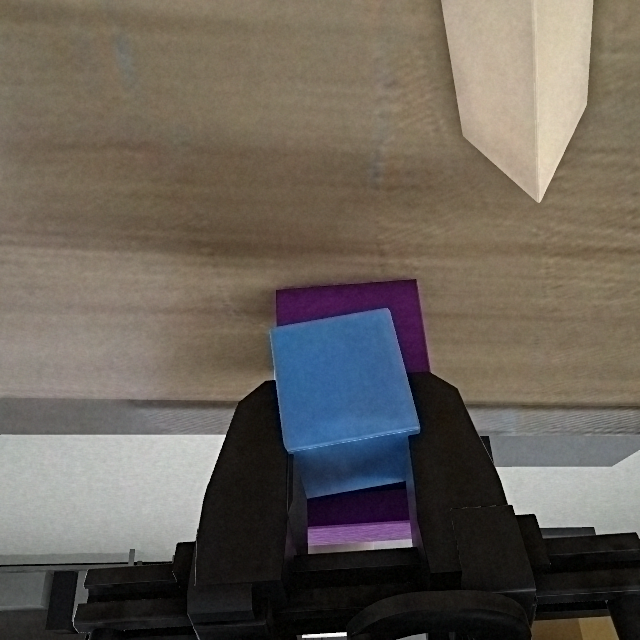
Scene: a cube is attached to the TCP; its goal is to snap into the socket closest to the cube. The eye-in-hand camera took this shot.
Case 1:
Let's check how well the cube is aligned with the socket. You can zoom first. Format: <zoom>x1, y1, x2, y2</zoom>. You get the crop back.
<zoom>230, 300, 530, 600</zoom>
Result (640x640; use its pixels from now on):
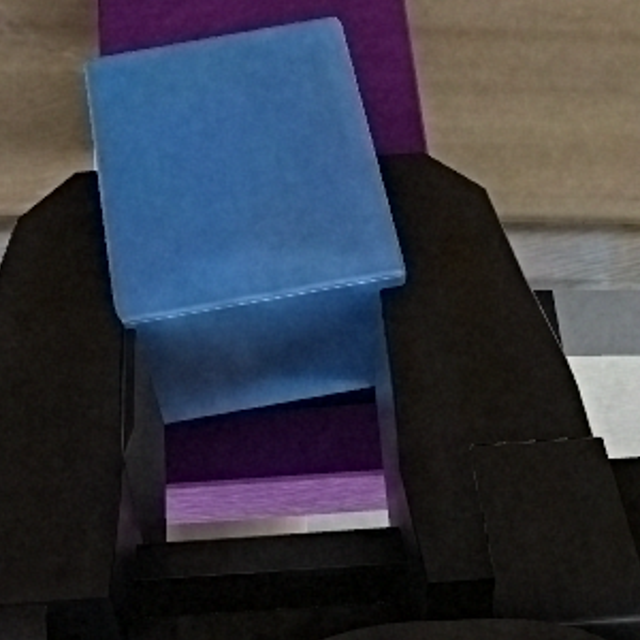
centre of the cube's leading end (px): [250, 280]
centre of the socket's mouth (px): [274, 284]
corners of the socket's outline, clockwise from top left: [156, 178], [373, 162], [404, 401], [165, 417]
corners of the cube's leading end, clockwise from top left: [118, 187], [339, 148], [397, 384], [151, 428]
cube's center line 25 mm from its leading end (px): [237, 175]
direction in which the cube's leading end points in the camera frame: [0.09, 0.56, 0.82]
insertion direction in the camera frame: [0.06, 0.50, 0.86]
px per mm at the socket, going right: 8.1
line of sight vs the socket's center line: 20°
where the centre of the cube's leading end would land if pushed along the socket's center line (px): [253, 314]
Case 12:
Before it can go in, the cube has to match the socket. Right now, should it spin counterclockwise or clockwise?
clockwise
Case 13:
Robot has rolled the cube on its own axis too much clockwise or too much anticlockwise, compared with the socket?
anticlockwise
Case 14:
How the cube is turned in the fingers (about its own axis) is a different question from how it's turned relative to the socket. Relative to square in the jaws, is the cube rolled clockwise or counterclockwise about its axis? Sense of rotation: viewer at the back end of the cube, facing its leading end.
counterclockwise
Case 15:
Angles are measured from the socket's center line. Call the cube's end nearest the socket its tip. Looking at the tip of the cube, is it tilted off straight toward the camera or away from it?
Toward
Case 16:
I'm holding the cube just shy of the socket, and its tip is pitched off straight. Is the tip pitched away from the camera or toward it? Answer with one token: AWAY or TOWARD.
TOWARD
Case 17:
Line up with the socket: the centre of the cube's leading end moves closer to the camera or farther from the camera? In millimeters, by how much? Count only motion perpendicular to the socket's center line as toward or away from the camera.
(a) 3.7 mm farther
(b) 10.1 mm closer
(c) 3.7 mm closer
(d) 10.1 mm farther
a
